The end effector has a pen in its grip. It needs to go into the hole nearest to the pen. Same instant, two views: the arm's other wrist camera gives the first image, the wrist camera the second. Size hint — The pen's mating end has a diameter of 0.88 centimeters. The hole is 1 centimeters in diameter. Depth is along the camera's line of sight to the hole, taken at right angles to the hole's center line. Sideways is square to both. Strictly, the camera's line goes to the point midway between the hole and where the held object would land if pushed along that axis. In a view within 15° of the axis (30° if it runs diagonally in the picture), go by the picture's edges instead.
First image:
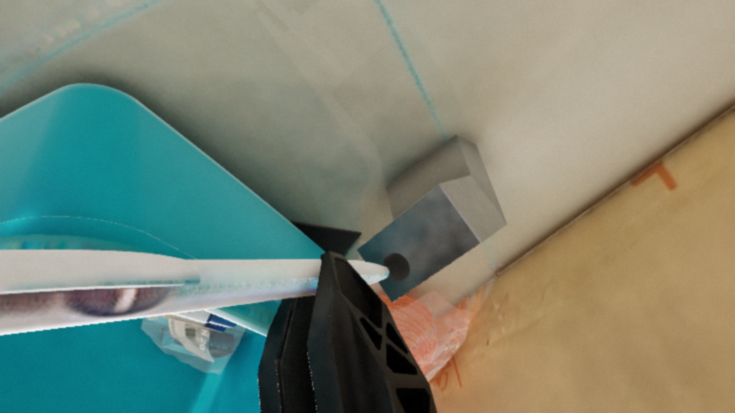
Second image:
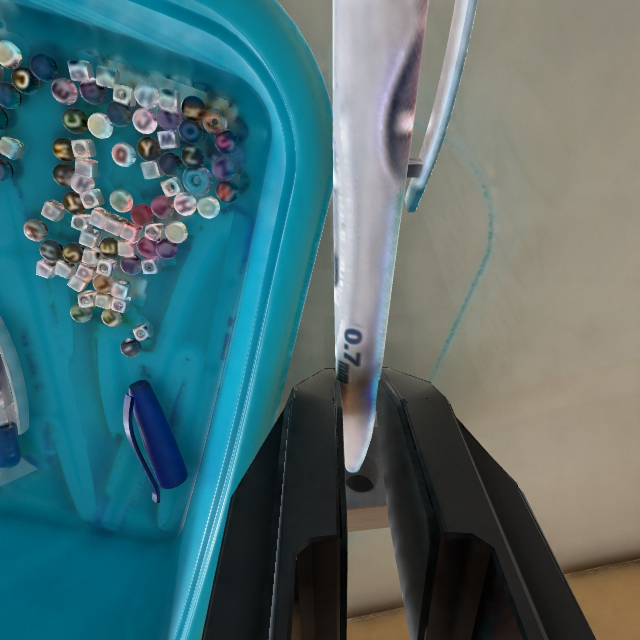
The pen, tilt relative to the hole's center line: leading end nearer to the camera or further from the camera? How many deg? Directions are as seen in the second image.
Nearer, 13°
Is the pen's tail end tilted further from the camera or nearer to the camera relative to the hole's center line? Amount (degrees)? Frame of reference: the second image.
Further, 13°
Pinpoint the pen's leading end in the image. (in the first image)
[385, 272]
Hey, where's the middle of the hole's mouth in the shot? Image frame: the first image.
[396, 267]
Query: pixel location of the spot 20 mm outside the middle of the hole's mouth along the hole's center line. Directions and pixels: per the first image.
[367, 283]
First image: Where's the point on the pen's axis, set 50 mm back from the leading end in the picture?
[277, 279]
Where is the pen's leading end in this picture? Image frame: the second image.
[352, 467]
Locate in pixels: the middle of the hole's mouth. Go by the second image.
[360, 473]
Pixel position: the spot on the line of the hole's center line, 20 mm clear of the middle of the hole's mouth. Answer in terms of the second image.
[363, 449]
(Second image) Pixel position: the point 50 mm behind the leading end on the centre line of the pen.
[361, 334]
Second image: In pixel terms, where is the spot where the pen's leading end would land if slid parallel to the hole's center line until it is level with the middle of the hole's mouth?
[352, 472]
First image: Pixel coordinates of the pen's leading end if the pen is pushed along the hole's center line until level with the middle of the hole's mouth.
[390, 269]
